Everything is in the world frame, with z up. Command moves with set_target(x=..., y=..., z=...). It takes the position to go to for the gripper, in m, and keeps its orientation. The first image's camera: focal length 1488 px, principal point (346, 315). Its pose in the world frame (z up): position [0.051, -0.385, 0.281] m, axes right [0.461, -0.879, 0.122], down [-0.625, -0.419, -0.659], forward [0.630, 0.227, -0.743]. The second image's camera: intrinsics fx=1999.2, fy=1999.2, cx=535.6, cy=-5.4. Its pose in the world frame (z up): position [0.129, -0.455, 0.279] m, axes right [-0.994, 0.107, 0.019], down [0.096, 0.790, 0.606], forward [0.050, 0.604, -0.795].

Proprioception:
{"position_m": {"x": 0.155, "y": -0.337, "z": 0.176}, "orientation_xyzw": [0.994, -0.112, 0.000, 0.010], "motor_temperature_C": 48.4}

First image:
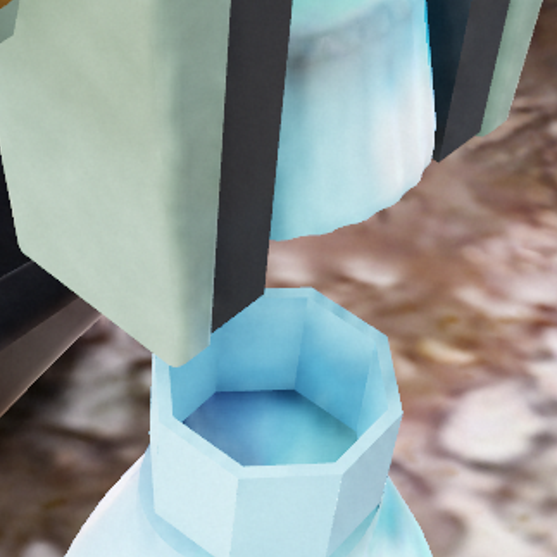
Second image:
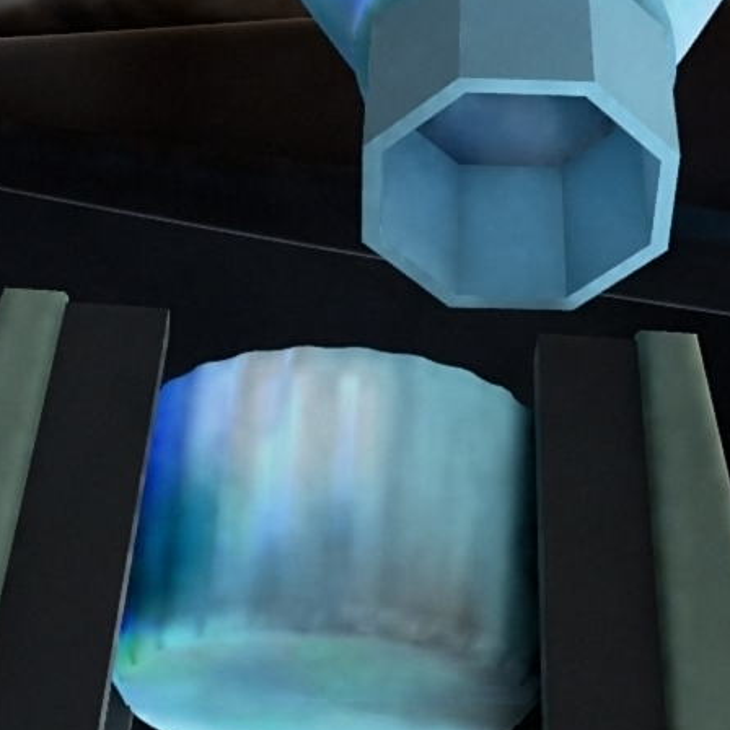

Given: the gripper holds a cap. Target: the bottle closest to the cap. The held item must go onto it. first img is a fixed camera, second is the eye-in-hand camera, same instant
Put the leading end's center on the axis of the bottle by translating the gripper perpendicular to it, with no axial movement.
set_target(x=0.140, y=-0.346, z=0.176)
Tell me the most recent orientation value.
[0.994, -0.112, 0.000, 0.010]
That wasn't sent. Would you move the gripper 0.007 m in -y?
set_target(x=0.155, y=-0.344, z=0.176)
